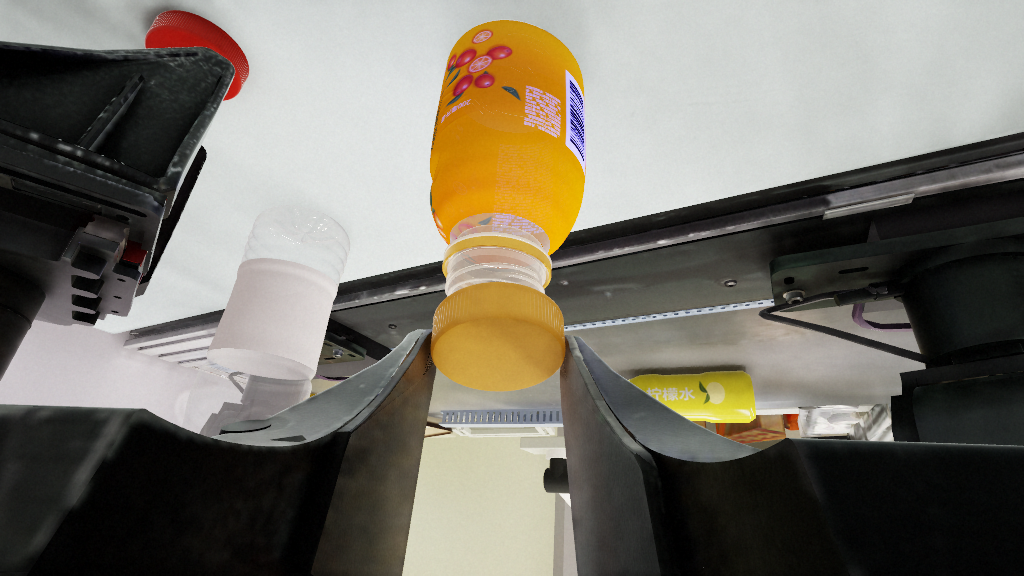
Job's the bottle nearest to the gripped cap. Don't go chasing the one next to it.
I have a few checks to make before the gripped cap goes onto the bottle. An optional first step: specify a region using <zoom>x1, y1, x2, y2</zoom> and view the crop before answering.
<zoom>360, 130, 600, 370</zoom>
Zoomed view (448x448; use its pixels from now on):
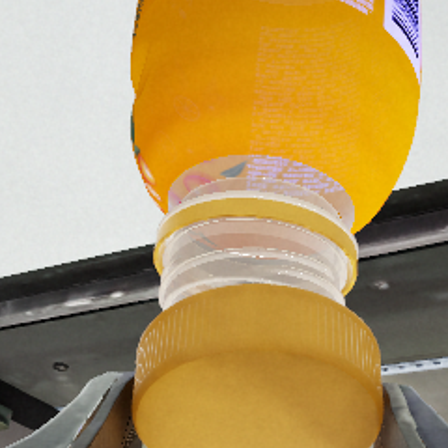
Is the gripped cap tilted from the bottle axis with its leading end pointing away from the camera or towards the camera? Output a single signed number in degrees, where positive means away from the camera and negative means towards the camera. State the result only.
15.4
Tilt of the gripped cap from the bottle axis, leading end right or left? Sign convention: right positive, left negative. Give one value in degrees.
-3.4
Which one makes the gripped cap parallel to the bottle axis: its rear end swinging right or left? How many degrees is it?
3.4° left
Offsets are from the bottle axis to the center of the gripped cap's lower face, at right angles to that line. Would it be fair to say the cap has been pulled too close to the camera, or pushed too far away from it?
pulled
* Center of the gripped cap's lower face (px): (258,365)
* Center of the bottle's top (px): (249,320)
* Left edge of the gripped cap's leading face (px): (136,359)
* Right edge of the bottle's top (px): (337,329)
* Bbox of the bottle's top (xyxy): [162, 278, 337, 355]
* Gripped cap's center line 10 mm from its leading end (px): (258,416)
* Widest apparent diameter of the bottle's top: 176 px
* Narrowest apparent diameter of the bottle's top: 76 px
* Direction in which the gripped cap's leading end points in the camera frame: [-0.01, -0.74, 0.68]
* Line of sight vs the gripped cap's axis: 52.2°
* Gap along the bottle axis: 16.3 mm
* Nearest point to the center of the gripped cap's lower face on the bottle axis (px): (241,401)
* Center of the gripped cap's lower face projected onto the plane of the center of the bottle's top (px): (267,278)
